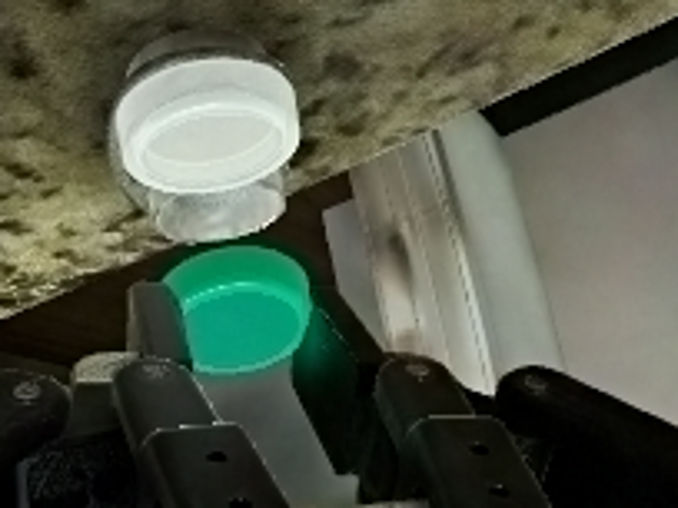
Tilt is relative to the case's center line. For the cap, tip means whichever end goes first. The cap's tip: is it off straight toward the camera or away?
Away, by 18°.

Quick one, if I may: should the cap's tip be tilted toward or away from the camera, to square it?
Toward

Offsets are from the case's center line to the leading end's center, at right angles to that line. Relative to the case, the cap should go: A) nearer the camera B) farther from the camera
A

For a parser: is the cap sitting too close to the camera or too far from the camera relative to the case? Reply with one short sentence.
It is too far from the camera.
